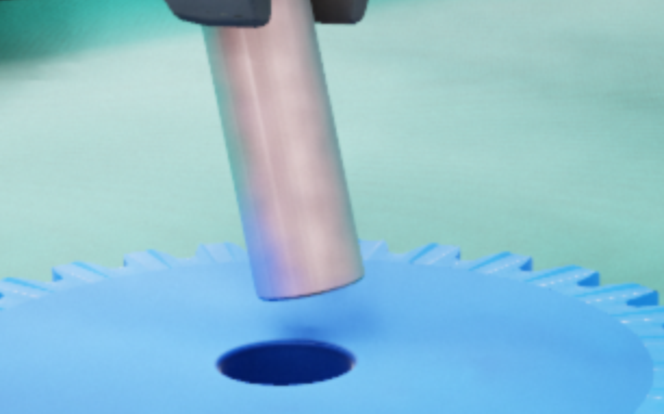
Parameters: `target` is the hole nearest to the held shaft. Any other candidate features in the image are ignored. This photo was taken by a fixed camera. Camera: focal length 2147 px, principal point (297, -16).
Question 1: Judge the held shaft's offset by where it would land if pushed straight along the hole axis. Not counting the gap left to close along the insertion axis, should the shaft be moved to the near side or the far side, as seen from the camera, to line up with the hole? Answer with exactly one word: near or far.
near
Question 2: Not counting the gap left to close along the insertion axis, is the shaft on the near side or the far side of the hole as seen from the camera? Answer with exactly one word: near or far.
far
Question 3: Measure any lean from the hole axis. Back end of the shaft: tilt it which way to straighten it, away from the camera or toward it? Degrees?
Toward the camera, 7.5°
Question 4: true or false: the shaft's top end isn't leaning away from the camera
false
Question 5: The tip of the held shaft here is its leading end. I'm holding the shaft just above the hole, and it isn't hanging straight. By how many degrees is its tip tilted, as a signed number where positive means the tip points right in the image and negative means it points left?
9.9°
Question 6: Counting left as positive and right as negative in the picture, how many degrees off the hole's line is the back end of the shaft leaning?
9.9°
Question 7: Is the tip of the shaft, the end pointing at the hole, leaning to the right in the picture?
Yes
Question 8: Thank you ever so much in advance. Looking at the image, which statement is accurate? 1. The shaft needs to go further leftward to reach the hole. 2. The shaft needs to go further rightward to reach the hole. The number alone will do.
1
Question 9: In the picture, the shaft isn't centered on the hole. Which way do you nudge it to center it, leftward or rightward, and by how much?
Leftward, 3 mm
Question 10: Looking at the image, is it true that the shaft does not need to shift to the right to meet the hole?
Yes
